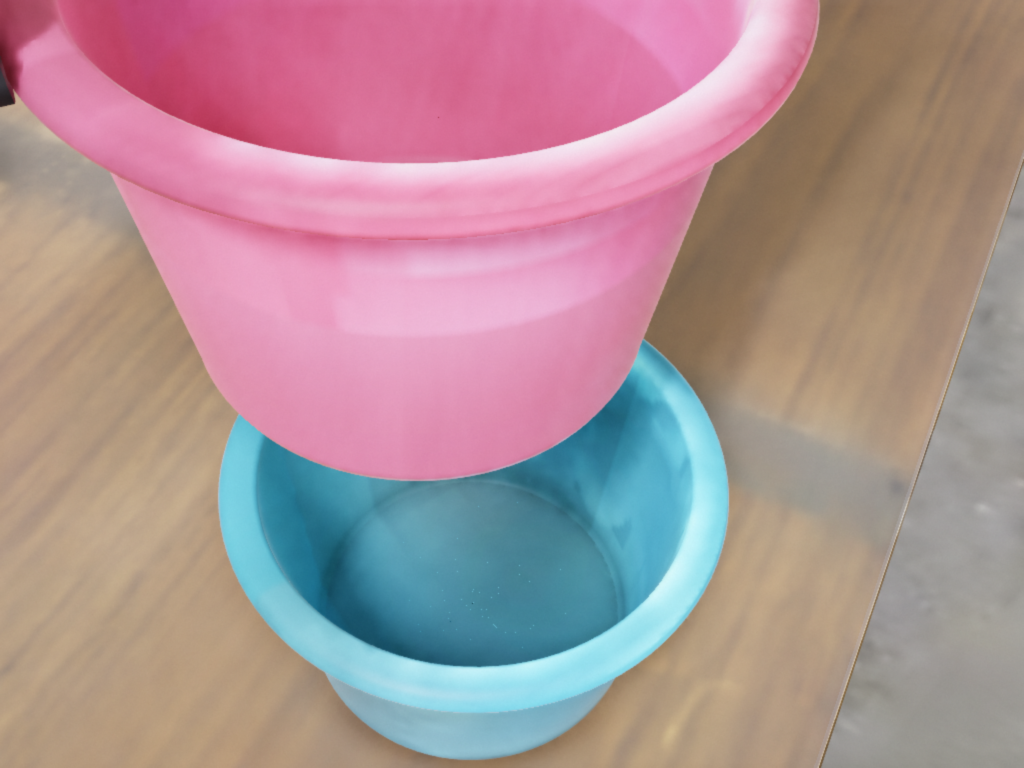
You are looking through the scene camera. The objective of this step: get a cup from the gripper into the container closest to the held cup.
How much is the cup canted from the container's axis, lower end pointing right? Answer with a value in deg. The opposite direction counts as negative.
0
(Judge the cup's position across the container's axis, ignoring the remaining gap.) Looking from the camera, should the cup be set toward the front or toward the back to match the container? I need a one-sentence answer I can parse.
It should be set toward the back.
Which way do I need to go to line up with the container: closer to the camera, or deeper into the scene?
Deeper into the scene.
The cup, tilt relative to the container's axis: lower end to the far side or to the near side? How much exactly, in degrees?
0°
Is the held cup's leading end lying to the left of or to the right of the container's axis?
left
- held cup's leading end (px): (422, 303)
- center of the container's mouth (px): (476, 460)
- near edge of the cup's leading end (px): (419, 486)
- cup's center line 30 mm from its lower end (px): (416, 92)
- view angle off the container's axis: 35°
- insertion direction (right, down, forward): [-0.04, 0.63, 0.78]
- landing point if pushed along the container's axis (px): (428, 478)
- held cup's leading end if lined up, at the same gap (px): (481, 284)
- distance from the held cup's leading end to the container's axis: 7.6 mm
